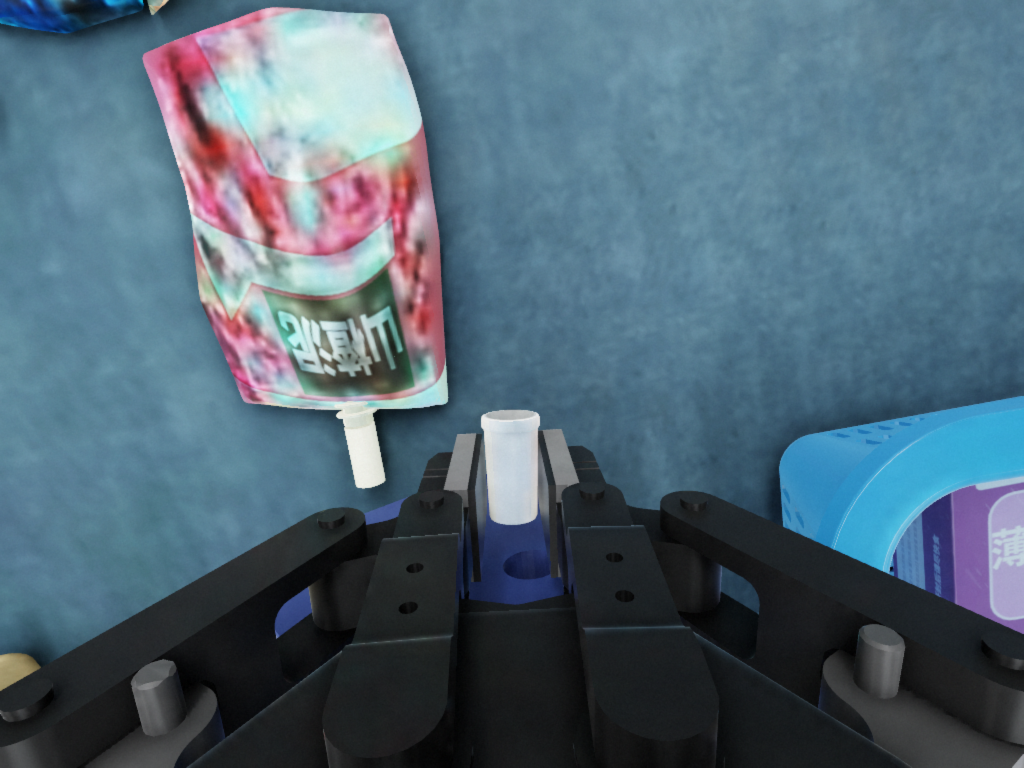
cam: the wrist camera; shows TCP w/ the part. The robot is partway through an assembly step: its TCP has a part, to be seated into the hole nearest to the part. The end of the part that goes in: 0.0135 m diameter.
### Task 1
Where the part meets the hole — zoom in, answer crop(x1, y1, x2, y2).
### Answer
crop(450, 360, 730, 640)
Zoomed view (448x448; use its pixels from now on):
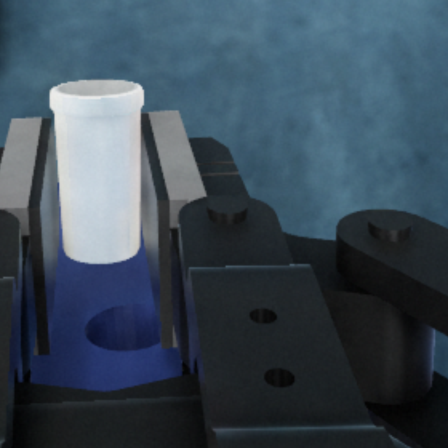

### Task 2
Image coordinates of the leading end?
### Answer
(101, 250)

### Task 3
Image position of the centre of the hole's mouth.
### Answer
(129, 326)

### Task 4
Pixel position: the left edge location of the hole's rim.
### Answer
(84, 331)

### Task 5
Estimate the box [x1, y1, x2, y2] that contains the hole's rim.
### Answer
[84, 304, 174, 351]

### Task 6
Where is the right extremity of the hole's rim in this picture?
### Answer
(174, 321)

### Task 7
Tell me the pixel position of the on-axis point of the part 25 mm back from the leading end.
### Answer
(96, 103)

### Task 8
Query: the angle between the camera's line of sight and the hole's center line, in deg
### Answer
61°

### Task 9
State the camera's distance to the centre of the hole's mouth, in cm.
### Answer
16.6 cm

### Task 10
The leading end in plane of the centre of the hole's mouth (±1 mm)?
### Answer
no

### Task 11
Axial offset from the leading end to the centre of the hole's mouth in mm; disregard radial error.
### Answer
15 mm

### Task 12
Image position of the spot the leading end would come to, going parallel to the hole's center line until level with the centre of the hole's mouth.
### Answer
(110, 331)

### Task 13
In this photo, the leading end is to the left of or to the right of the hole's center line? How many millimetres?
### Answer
left, 3 mm

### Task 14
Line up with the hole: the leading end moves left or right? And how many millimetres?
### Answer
right, 3 mm

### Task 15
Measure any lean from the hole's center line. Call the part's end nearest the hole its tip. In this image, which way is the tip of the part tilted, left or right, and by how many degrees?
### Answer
Left, 4 degrees

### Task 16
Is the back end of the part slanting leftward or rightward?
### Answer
It slants rightward.

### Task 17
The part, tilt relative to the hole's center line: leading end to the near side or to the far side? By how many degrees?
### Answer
near side, 4°
